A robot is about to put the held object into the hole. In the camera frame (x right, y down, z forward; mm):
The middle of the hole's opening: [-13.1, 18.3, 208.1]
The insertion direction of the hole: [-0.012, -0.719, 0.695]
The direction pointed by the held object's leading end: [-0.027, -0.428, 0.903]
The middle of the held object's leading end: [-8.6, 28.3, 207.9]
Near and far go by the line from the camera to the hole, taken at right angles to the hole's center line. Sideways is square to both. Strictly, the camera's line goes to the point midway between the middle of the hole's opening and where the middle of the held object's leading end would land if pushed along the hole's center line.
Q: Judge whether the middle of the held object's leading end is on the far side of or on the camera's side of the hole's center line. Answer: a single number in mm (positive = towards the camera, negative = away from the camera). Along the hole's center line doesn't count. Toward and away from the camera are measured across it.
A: -6.6

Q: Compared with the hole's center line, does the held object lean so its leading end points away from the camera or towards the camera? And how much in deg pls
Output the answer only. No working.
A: away, 21°

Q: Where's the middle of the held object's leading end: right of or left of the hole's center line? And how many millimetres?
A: right, 4.8 mm
